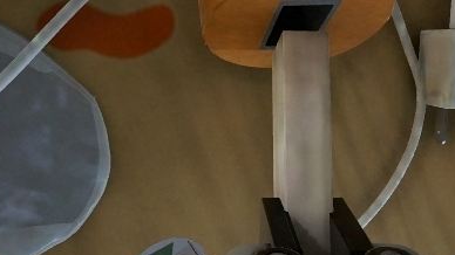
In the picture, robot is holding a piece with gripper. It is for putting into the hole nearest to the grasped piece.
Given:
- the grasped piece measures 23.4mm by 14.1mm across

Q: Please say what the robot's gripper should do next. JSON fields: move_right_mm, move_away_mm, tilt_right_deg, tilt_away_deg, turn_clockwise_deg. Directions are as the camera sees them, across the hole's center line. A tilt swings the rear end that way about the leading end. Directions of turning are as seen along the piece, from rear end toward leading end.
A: {"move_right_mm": 0.5, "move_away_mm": -3.5, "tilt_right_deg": 8, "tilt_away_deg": -7, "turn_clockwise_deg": 6}
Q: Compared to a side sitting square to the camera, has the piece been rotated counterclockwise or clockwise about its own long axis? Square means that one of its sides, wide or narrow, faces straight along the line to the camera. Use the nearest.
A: clockwise
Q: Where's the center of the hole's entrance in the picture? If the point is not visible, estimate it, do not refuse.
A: (297, 26)
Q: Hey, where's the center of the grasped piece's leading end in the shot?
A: (298, 43)
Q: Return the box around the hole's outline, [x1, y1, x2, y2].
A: [264, 4, 334, 46]
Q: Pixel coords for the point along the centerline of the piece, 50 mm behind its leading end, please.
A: (301, 200)
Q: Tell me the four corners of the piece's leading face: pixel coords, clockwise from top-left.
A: (282, 29), (329, 30), (312, 55), (271, 54)
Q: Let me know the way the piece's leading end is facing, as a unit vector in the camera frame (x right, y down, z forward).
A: [-0.01, -0.99, 0.11]
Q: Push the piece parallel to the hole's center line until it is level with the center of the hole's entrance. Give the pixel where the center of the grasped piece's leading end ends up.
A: (296, 32)
